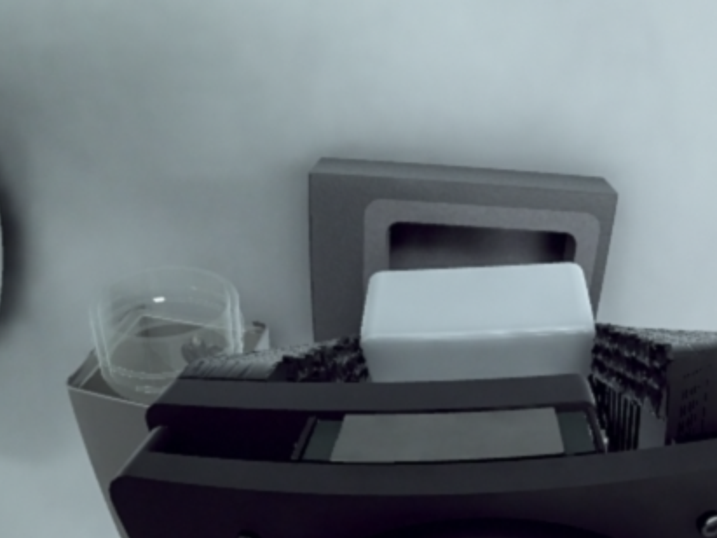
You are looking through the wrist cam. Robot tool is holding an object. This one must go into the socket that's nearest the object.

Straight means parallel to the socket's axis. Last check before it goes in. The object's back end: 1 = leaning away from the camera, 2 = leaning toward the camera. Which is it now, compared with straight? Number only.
1
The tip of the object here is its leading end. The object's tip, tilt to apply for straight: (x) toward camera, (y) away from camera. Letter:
y
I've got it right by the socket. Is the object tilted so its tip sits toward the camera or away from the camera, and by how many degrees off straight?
Tip toward the camera, 18°
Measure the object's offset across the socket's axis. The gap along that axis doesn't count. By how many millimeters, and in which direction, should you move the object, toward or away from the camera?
1.0 mm toward the camera
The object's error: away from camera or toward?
Away from the camera.
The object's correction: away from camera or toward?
Toward the camera.
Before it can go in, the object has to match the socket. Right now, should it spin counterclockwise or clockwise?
clockwise
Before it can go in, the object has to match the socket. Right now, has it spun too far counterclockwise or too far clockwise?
counterclockwise
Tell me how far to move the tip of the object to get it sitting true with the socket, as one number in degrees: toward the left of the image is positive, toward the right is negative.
3°
